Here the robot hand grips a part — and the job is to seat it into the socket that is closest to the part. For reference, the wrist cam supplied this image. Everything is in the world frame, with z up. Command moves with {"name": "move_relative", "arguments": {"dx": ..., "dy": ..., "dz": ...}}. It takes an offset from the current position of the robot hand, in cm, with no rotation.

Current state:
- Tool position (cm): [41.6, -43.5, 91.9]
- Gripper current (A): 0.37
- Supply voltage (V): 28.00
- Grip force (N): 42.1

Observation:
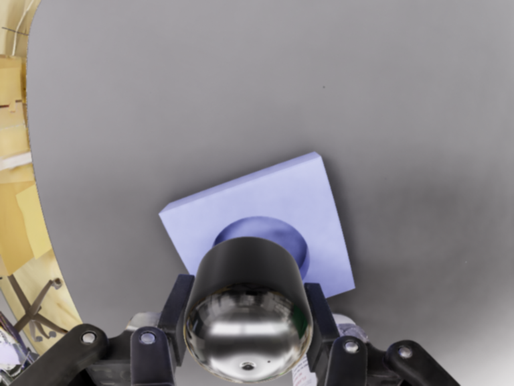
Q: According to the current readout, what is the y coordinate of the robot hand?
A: -43.5 cm
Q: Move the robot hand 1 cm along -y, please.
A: {"name": "move_relative", "arguments": {"dx": 0.0, "dy": -1.0, "dz": 0.0}}
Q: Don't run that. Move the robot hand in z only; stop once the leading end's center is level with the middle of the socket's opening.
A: {"name": "move_relative", "arguments": {"dx": 0.0, "dy": 0.0, "dz": -1.2}}
